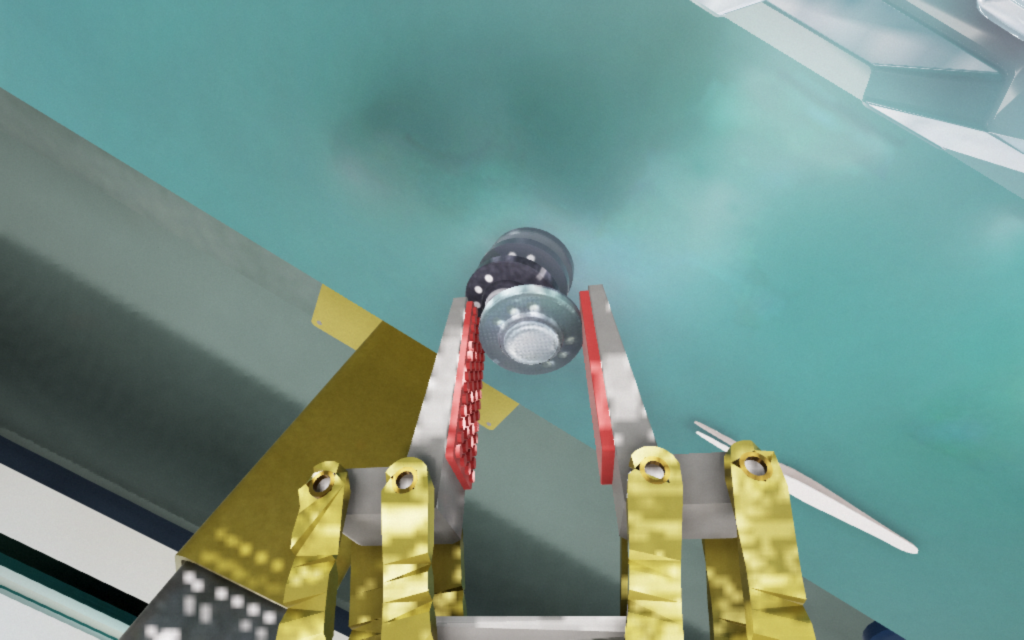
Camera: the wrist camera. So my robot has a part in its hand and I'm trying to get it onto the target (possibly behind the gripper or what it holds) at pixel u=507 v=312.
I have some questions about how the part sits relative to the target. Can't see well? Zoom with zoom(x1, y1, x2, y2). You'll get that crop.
zoom(440, 270, 610, 440)
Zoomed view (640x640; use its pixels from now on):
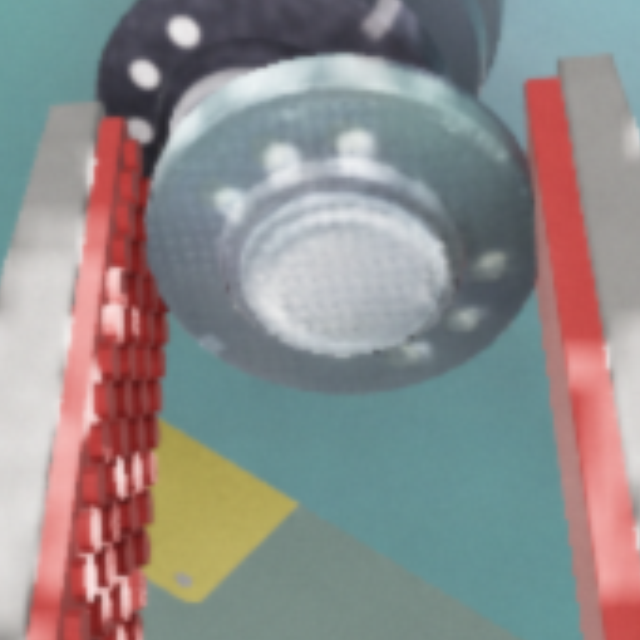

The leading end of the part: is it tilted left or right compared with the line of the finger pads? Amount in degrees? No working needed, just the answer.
Right, 1 degree

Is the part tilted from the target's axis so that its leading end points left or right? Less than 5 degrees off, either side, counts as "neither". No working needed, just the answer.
Left
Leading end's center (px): (342, 217)
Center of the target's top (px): (254, 159)
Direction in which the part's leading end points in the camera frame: [0.06, -0.59, 0.80]
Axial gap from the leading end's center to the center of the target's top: 3.9 mm
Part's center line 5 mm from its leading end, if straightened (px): (330, 250)
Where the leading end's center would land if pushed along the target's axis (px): (351, 193)
